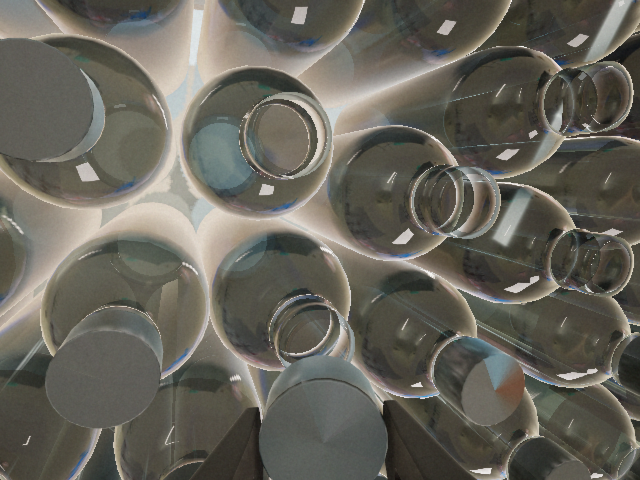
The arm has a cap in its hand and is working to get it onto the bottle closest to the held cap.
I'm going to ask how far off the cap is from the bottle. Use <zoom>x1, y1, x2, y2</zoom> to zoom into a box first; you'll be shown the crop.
<zoom>160, 250, 390, 480</zoom>
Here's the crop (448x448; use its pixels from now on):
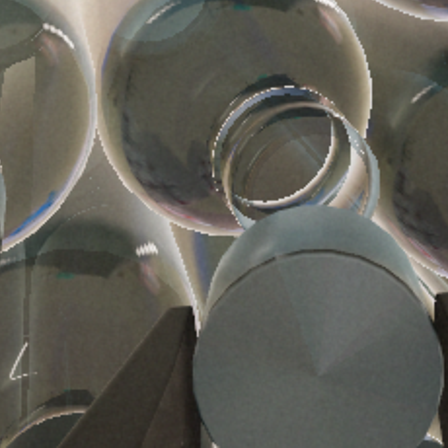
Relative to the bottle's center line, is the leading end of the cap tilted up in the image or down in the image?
Down
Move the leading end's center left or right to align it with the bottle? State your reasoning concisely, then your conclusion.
Leading end at (314, 311), bottle at (311, 193)
Gap along the axis ≈ 29.2 mm
Pushed straight on, it lands at (260, 218)
Its miss has a component of 51.7 px left
Scale that way ≈ 5.97 px/mm
Offset = 51.7 / 5.97 = 8.7 mm
Answer: Right
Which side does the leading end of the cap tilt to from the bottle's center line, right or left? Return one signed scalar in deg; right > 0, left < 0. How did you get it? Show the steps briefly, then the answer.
Leading end at (314, 311)
10 mm back along its center line: (316, 347)
If it were straight, that would be at (340, 354)
The difference has a component of 22.6 px left
At about 8.15 px/mm, that's 22.6 / 8.15 = 2.8 mm
Its back end leans asin(2.8 / 10) = 16° that way, so its leading end points right
Answer: +16
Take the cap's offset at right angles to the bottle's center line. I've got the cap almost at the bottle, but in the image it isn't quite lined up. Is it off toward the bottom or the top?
bottom
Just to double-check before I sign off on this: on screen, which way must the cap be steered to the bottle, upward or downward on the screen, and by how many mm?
Upward, 3.3 mm
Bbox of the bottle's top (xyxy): [238, 121, 381, 263]
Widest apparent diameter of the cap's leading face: 215 px
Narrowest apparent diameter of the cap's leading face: 210 px
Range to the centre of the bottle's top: 14.6 cm
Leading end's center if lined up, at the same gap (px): (377, 278)
